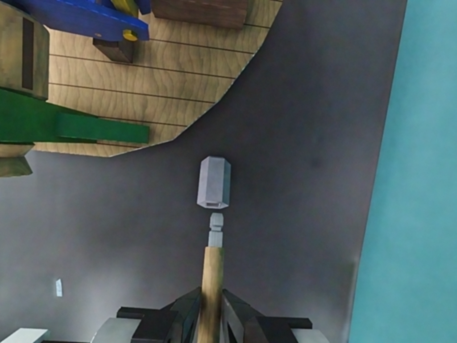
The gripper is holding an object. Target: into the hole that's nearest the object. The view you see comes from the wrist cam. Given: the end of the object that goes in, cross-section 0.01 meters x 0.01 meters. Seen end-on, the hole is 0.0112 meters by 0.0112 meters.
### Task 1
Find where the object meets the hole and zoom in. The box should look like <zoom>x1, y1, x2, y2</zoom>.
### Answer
<zoom>170, 170, 270, 270</zoom>
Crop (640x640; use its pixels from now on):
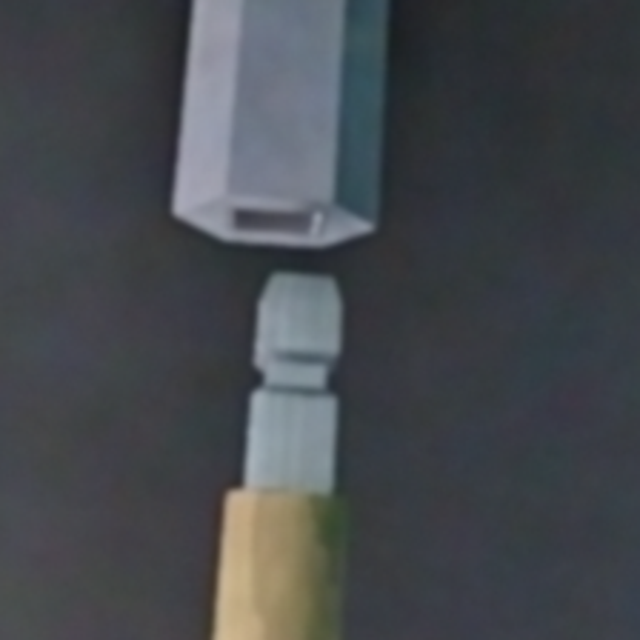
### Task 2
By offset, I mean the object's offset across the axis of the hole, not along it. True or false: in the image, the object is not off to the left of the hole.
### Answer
True
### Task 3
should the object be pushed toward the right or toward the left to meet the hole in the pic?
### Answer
toward the left
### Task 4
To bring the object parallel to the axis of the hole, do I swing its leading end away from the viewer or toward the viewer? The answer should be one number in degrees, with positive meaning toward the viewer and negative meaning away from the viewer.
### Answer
3
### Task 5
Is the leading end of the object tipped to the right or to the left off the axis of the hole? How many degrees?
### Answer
0°
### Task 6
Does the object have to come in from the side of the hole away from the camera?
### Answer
No
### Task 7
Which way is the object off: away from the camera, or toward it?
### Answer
toward
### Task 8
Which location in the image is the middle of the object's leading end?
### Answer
[301, 282]
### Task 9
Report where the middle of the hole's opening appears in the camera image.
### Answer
[275, 222]
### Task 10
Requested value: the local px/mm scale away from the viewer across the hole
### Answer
1.9
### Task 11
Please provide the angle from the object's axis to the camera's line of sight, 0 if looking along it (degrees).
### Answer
75°
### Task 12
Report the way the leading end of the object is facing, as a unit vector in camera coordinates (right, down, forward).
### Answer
[0.04, -0.90, 0.44]
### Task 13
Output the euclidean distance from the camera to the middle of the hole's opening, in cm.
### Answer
19.9 cm
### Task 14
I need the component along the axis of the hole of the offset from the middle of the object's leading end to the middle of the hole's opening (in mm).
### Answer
10.0 mm
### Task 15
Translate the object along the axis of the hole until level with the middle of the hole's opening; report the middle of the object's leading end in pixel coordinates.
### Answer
[306, 205]
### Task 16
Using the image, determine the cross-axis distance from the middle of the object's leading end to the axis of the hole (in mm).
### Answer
10.2 mm
